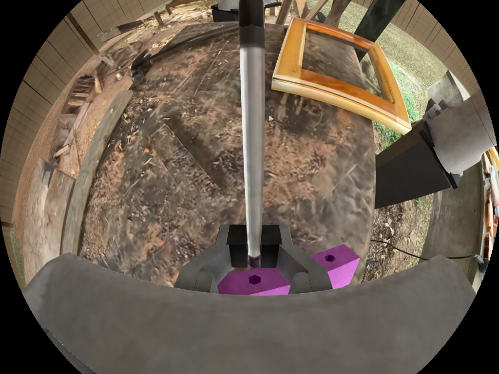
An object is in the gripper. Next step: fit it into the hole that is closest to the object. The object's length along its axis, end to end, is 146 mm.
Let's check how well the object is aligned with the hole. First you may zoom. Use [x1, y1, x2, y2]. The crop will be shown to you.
[230, 210, 330, 310]
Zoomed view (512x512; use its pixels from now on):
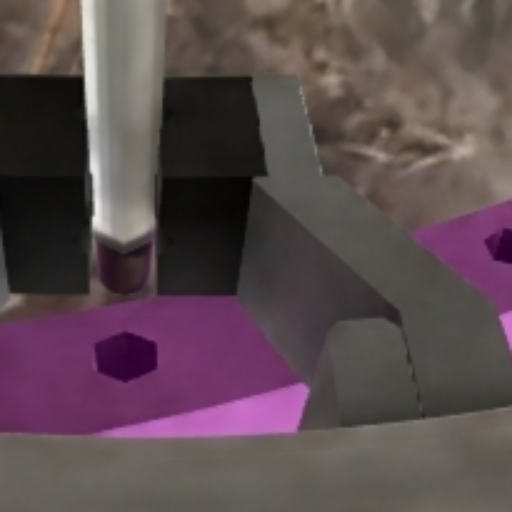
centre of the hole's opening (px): (125, 356)
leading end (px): (124, 276)
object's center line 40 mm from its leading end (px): (124, 75)
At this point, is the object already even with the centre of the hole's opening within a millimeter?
no
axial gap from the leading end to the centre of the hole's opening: 16 mm
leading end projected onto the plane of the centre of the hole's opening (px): (127, 354)
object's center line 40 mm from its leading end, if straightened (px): (114, 4)
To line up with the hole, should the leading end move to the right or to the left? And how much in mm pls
0 mm
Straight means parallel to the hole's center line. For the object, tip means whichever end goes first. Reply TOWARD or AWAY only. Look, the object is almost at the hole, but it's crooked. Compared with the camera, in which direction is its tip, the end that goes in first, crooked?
AWAY
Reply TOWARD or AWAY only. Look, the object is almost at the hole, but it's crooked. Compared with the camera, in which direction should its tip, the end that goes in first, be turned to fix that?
TOWARD
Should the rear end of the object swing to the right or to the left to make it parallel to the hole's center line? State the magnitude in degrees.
left, 1 degree
